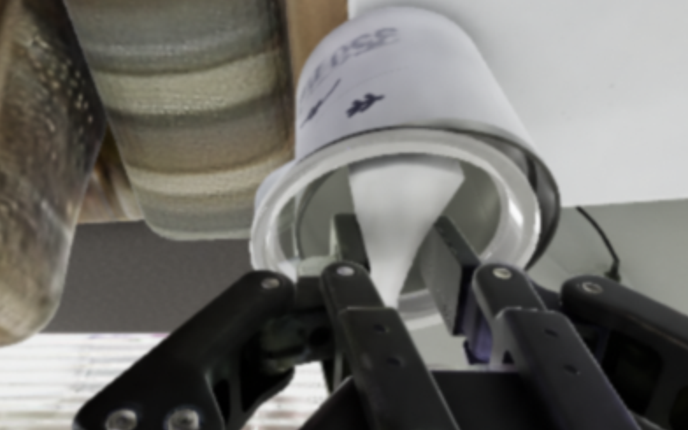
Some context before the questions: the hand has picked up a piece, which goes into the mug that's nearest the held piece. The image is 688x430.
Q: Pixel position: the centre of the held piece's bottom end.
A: [386, 229]

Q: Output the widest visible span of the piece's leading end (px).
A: 258

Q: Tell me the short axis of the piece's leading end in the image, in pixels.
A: 176

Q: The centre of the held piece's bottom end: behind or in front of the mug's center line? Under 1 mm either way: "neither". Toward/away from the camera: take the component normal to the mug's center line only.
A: in front

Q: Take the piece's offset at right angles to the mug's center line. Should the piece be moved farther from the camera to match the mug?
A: Yes

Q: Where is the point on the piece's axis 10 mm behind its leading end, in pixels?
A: [390, 251]

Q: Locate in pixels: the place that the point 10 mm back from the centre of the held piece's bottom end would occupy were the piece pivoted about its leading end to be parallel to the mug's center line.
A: [390, 251]

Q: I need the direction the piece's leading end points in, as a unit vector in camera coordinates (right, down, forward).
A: [0.02, -0.68, 0.73]

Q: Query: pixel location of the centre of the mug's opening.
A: [423, 236]

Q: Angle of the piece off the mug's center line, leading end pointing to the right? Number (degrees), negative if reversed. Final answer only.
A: -1

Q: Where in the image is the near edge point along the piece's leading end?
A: [361, 129]

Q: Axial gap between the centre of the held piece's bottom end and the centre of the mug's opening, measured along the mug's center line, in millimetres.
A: 2 mm

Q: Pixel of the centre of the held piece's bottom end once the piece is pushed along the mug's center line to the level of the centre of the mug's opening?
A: [385, 225]

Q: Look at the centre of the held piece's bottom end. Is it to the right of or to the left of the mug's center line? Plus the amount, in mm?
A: 12 mm left

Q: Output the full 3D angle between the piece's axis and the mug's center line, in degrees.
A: 2
